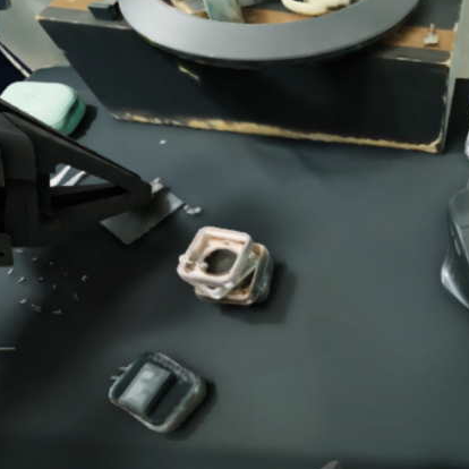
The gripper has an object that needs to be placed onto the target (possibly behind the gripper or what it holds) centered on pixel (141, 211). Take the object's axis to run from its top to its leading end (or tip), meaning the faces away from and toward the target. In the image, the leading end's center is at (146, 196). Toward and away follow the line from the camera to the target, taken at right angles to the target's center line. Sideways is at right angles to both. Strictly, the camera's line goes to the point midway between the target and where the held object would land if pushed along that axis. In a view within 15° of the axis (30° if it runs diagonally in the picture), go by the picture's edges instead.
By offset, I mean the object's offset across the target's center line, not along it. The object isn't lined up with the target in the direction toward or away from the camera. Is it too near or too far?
Too far
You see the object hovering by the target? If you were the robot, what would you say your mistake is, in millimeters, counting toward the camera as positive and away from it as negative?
-7.7 mm
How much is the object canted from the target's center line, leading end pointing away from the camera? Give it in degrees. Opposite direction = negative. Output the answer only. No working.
+1
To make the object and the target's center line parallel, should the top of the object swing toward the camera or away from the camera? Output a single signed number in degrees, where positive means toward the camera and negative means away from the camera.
-1
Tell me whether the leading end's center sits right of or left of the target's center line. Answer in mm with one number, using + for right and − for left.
+9.8
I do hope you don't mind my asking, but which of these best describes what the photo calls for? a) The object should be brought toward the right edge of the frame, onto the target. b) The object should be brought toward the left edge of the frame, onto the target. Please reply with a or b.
b
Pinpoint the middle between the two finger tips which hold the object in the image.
(145, 189)
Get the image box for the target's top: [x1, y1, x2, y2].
[98, 181, 183, 245]
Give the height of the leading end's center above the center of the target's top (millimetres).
2.0 mm
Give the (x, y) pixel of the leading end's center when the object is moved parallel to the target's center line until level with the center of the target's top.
(148, 199)
